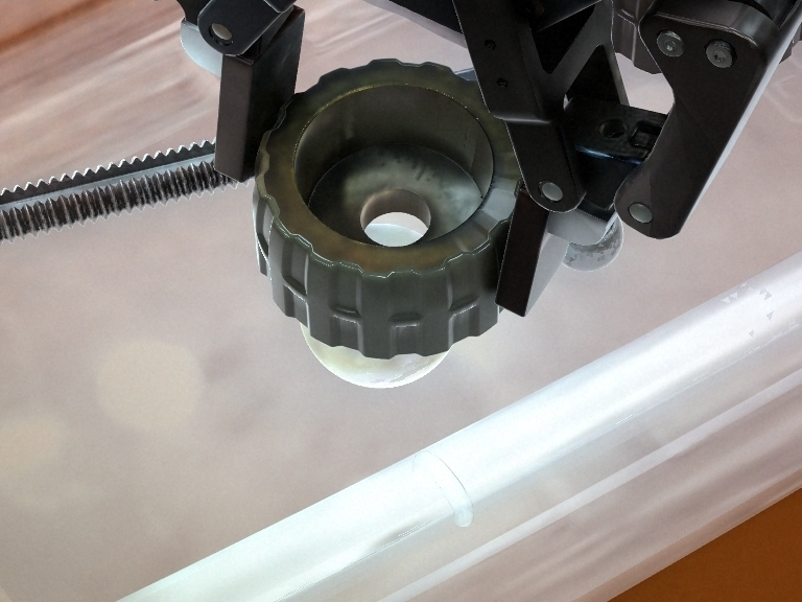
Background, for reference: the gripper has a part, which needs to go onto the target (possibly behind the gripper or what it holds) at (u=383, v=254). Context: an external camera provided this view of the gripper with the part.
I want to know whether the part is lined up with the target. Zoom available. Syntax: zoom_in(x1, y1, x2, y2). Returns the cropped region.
zoom_in(270, 100, 660, 490)
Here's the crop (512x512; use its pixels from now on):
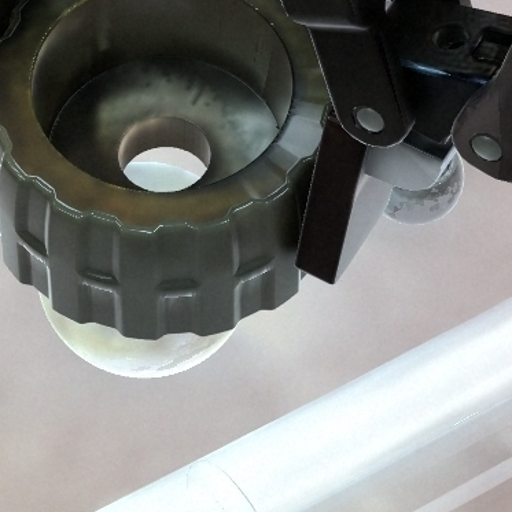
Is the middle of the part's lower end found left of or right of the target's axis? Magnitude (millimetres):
2.7 mm right
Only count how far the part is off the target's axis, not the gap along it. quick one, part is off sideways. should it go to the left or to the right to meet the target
to the left
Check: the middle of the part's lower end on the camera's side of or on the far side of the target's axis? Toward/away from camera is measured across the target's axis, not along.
Far side
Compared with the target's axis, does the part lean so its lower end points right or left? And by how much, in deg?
3° right
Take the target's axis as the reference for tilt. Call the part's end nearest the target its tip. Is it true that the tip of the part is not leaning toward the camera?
Yes
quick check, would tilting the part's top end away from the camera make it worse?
no
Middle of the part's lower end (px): (165, 187)
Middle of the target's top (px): (148, 202)
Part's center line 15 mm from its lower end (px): (163, 135)
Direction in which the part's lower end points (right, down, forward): [0.02, 0.54, 0.84]
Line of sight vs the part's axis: 34°
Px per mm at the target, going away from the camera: 4.6
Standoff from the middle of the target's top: 3.2 mm
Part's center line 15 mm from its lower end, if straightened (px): (168, 128)
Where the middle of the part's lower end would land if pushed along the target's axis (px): (164, 200)
